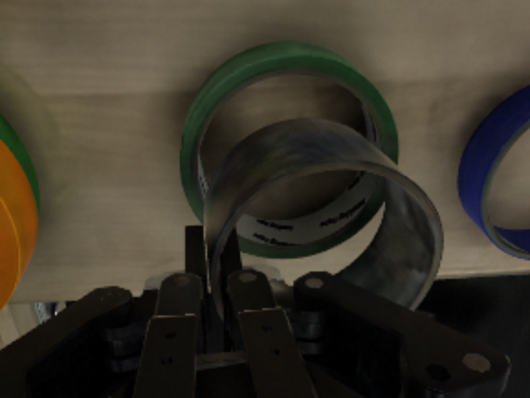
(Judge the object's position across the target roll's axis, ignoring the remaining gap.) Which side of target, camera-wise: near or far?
Far.

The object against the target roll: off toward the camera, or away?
away

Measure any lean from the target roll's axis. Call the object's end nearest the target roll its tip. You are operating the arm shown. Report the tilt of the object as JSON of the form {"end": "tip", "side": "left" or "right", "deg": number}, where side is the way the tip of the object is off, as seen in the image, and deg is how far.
{"end": "tip", "side": "left", "deg": 4}
